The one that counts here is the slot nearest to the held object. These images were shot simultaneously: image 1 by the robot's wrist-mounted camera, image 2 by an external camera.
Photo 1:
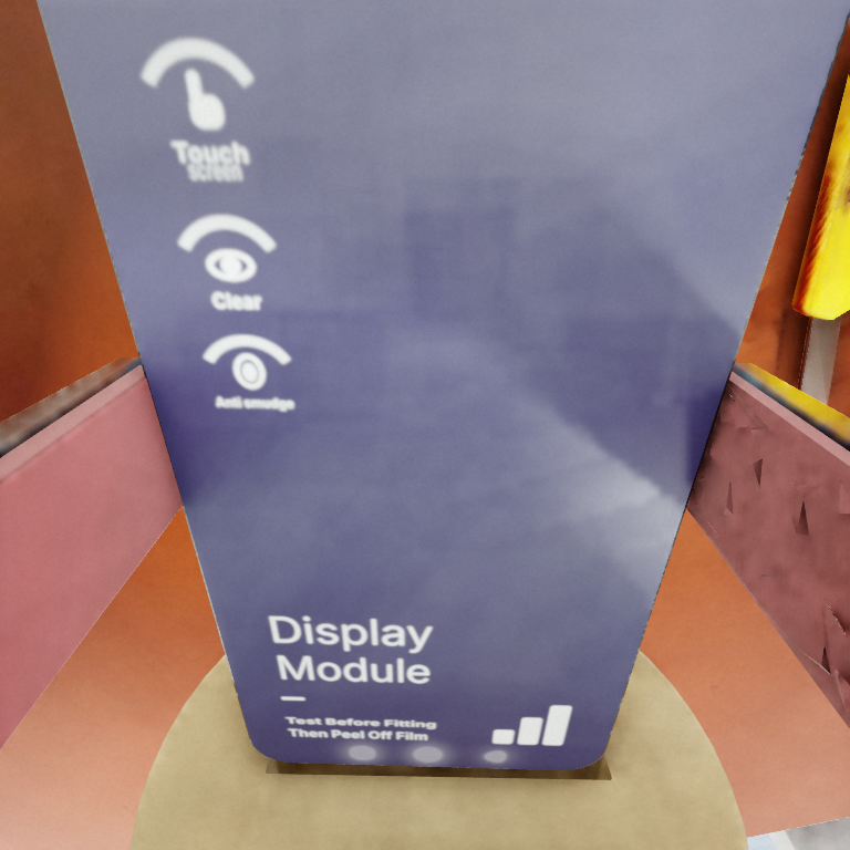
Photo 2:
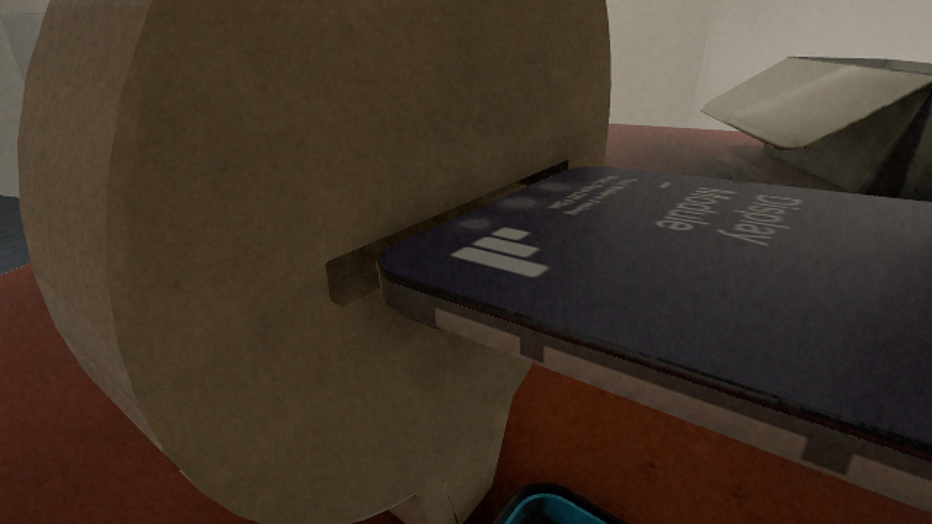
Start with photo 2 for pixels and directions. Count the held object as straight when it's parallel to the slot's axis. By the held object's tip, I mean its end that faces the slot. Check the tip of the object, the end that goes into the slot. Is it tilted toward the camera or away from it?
Away from it
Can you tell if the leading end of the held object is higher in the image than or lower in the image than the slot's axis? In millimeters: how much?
higher, 1.0 mm
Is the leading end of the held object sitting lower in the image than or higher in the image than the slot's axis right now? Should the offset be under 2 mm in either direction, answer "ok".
ok
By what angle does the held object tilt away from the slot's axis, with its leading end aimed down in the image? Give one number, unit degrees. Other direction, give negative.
4
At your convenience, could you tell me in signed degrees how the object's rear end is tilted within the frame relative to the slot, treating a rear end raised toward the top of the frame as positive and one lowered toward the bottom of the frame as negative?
+4°
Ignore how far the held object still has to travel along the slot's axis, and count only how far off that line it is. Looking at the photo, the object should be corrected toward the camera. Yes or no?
Yes
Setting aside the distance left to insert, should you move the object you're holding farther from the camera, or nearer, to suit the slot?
Nearer
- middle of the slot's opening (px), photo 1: (438, 757)
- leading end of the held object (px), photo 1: (426, 751)
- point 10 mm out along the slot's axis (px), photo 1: (438, 729)
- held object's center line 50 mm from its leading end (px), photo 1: (429, 596)
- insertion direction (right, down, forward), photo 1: [-0.01, 0.89, 0.46]
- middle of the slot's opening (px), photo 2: (480, 216)
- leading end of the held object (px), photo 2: (497, 215)
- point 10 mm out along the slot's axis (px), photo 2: (524, 228)
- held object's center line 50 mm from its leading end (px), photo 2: (791, 272)
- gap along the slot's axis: 2.2 mm
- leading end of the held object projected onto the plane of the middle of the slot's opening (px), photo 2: (488, 213)
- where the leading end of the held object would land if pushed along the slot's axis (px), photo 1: (426, 757)
